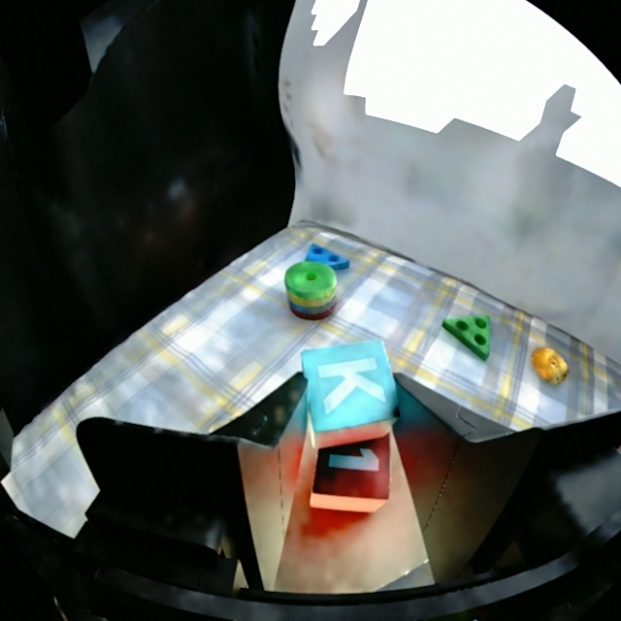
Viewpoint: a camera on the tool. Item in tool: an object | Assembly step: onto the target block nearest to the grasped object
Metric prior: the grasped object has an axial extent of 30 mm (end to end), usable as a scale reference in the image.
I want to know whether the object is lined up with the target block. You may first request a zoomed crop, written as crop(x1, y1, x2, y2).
crop(170, 290, 450, 570)
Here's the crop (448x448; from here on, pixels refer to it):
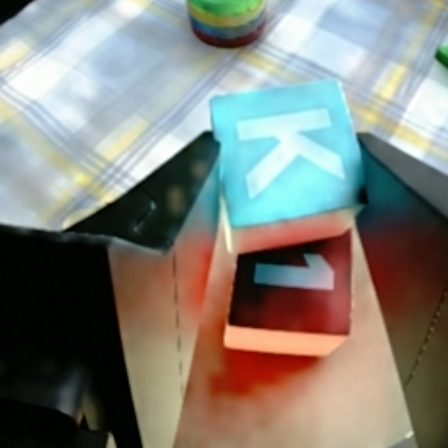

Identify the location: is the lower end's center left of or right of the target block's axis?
Left

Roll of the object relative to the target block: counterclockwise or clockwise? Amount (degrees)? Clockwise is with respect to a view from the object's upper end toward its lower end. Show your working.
Across its lower end, its midline runs from (220, 200) to (330, 182)
Matched to the target block, that would run from (220, 185) to (331, 196)
So it's rolled about 16° counterclockwise
Answer: 16° counterclockwise

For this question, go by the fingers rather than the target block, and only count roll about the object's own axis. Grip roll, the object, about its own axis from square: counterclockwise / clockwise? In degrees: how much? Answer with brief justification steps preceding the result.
Across its lower end, its midline runs from (220, 200) to (330, 182)
Square in the fingers, that would run from (219, 190) to (331, 191)
So it's rolled about 10° counterclockwise
Answer: 10° counterclockwise

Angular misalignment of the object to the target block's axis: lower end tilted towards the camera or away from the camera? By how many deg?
11° away

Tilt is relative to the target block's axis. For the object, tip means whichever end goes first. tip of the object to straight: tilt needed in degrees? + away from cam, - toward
-11°

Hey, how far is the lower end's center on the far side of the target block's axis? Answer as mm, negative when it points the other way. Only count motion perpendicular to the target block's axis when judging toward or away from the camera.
+19.3

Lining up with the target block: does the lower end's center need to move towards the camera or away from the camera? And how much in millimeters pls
19.3 mm towards
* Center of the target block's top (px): (294, 275)
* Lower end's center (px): (276, 191)
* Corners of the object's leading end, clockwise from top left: (212, 148), (317, 132), (342, 234), (229, 255)
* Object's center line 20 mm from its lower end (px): (284, 165)
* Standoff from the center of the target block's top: 4.0 mm
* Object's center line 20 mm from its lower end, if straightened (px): (284, 150)
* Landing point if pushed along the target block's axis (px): (274, 198)
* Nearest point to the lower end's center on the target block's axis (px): (296, 270)
